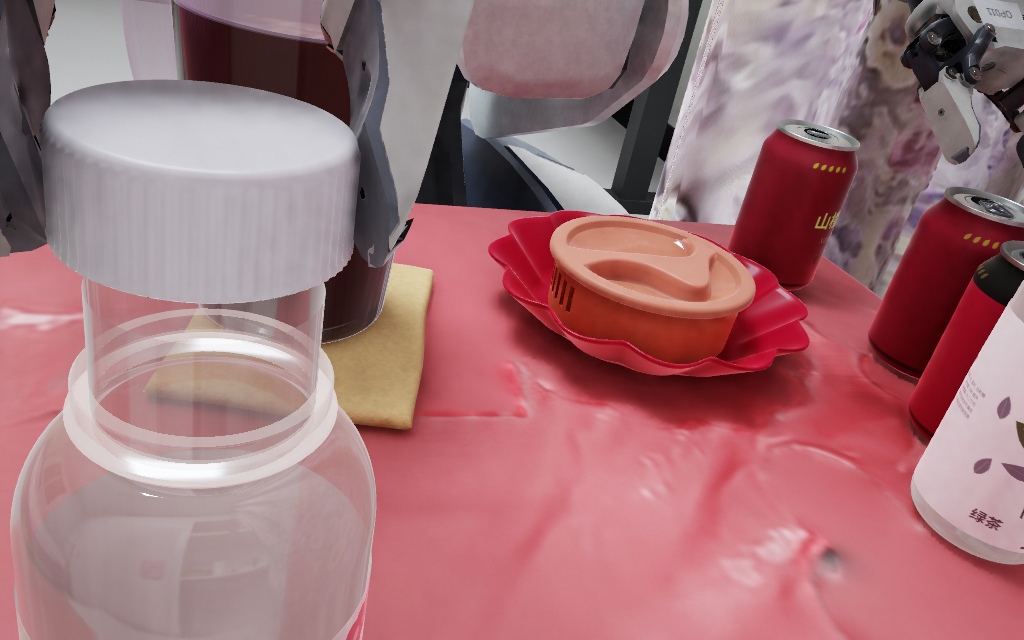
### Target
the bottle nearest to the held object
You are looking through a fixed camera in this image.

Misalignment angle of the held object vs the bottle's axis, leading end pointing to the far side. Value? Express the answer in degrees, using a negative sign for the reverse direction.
-0.7

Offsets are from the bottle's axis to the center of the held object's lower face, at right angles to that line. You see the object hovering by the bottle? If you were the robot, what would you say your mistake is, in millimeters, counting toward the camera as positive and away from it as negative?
+3.9 mm

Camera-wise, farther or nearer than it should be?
Nearer

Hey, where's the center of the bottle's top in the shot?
[208, 369]

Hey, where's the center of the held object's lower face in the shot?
[208, 236]

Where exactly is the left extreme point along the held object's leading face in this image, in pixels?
[47, 228]

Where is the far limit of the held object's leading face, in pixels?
[209, 183]

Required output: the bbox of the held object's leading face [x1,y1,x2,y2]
[46, 182, 352, 305]

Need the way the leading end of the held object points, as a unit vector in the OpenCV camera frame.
[-0.18, 0.86, 0.47]

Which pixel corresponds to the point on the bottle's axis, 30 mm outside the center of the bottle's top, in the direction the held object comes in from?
[211, 204]

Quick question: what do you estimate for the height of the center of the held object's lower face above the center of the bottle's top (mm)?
26.6 mm

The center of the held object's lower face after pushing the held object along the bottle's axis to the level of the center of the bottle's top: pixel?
[206, 382]

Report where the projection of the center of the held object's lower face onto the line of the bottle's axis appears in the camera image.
[210, 224]

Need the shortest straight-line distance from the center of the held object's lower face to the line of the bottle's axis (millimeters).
3.9 mm
